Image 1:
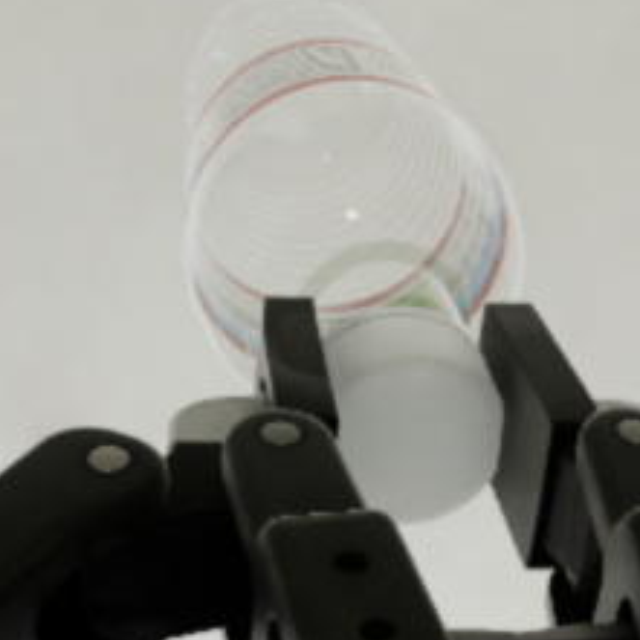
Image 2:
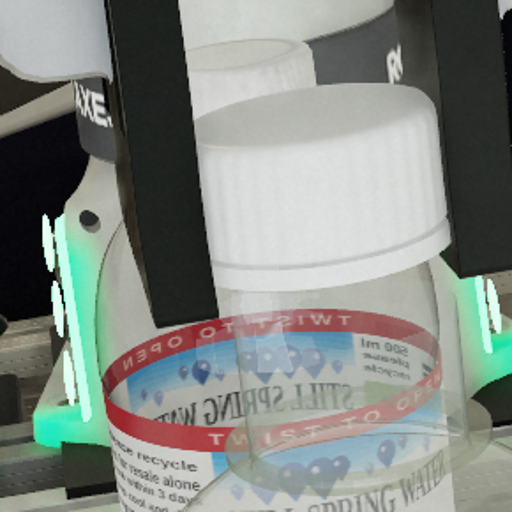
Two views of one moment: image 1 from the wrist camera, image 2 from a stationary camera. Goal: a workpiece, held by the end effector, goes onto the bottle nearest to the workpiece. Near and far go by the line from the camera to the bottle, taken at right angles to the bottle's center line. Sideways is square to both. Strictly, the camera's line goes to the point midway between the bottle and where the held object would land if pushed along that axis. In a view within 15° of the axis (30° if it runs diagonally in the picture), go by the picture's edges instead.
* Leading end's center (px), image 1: (391, 394)
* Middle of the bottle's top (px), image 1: (381, 330)
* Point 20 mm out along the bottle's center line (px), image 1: (402, 387)
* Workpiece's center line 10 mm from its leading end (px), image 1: (402, 428)
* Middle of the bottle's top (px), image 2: (356, 429)
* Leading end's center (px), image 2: (320, 248)
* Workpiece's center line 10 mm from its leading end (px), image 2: (309, 157)
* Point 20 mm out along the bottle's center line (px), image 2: (338, 258)
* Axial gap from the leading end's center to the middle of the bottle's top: 21.5 mm
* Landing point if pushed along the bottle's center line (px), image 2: (340, 433)
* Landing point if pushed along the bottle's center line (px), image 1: (370, 332)

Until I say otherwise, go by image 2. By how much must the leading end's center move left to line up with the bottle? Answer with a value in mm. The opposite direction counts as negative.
-1.8
